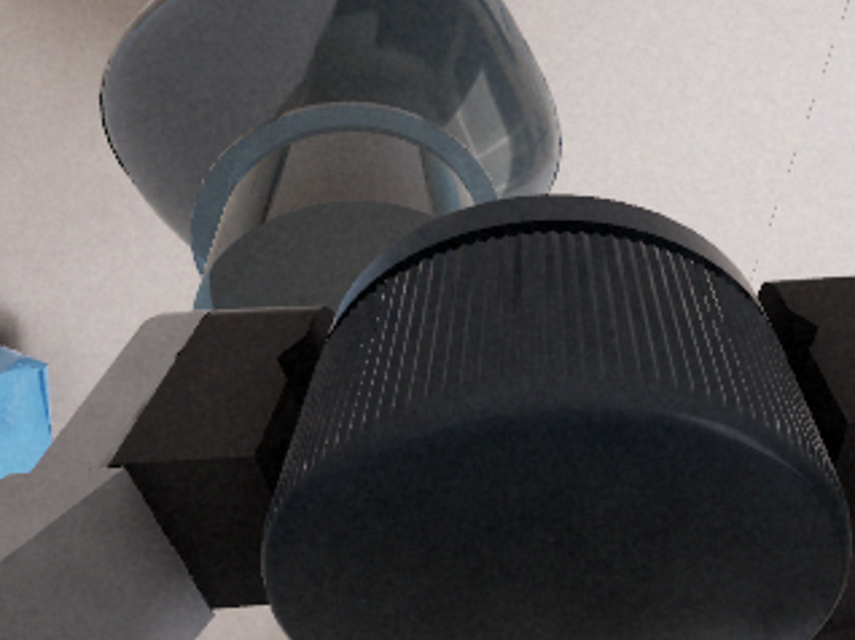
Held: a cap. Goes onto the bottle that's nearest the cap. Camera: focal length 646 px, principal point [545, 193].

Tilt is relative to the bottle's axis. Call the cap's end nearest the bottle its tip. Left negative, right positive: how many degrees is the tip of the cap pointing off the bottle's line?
12.4°
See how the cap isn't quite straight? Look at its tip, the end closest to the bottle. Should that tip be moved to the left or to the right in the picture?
Left
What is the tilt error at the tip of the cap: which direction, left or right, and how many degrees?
Right, 12.4°
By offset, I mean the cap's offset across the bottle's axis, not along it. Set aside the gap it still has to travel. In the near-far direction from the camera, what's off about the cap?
It's too near the camera.
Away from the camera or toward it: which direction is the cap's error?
Toward the camera.
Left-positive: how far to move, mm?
17.7 mm
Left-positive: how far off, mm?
-17.7 mm
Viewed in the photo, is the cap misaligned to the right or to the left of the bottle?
Right
